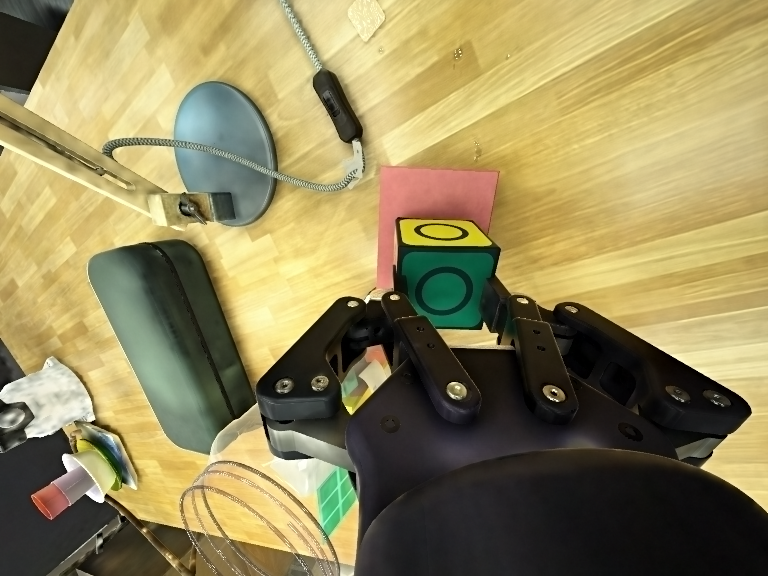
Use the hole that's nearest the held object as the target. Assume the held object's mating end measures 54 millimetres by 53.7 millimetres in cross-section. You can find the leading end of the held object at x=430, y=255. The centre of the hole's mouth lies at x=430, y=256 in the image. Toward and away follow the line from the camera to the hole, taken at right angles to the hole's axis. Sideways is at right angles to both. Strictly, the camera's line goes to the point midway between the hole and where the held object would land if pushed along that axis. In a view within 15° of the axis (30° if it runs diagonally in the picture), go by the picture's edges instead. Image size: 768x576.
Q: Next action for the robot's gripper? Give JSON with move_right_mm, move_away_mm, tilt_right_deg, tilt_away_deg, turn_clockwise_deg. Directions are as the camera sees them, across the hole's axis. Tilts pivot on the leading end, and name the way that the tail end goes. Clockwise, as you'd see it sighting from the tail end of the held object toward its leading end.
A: {"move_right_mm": -0.1, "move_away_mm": 2.5, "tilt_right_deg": 0, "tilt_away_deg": -8, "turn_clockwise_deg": 1}
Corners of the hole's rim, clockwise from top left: x=396, y=217, x=473, y=221, x=462, y=292, x=392, y=287
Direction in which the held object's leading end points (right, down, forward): [0.01, -0.48, 0.88]
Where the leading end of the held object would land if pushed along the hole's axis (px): x=429, y=253
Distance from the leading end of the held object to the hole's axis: 0.25 cm
